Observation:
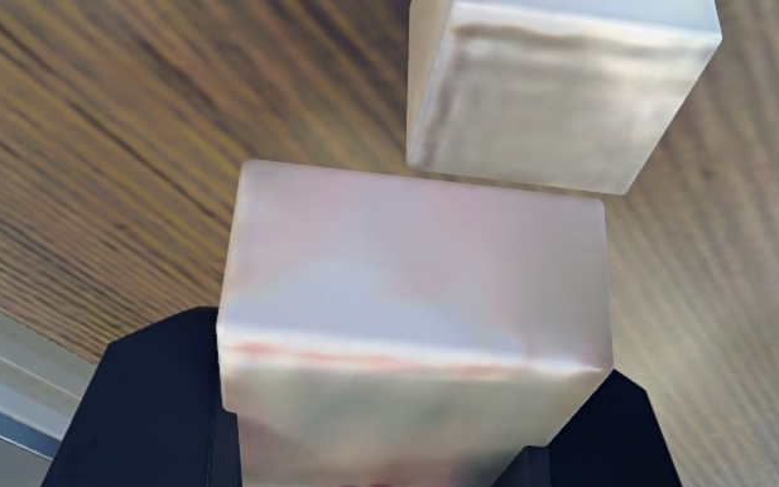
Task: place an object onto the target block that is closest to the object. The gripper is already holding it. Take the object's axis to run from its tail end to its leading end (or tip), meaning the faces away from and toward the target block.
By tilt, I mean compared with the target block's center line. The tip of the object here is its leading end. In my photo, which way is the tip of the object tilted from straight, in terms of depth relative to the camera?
Toward the camera
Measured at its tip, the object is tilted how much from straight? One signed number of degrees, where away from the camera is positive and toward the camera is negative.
-4°
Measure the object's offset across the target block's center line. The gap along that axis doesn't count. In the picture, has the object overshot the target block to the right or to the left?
It has overshot to the left.
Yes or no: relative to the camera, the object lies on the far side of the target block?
Yes
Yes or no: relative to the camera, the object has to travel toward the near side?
Yes
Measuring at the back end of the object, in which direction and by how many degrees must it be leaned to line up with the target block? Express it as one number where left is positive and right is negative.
-2°
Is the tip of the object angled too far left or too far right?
Too far right
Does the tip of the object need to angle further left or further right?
Further left
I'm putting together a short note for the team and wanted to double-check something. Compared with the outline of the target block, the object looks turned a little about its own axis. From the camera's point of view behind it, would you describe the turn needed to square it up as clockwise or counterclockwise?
Clockwise
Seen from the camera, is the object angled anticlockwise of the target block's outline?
Yes
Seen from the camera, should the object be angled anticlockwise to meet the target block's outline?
No
